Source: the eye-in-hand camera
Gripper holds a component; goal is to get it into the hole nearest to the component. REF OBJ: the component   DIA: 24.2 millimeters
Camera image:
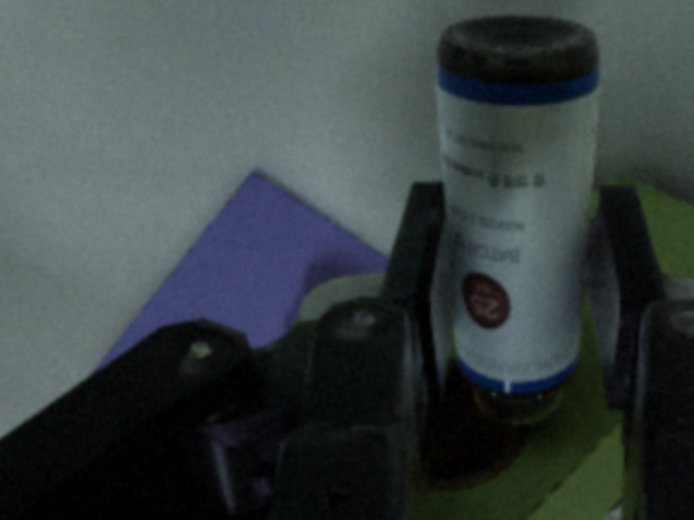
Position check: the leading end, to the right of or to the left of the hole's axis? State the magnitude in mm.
right, 14.5 mm
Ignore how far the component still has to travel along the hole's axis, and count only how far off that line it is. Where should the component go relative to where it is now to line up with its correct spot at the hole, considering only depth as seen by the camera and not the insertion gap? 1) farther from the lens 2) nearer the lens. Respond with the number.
2
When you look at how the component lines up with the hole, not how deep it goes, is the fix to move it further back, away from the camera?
No
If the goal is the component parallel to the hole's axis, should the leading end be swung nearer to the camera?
no
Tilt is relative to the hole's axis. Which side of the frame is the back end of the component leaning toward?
Right
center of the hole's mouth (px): [450, 419]
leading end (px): [517, 393]
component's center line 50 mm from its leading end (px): [518, 165]
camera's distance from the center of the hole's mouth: 14.1 cm
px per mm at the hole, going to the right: 4.8
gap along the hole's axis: 4.7 mm
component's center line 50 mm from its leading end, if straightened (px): [512, 190]
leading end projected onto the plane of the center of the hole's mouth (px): [518, 406]
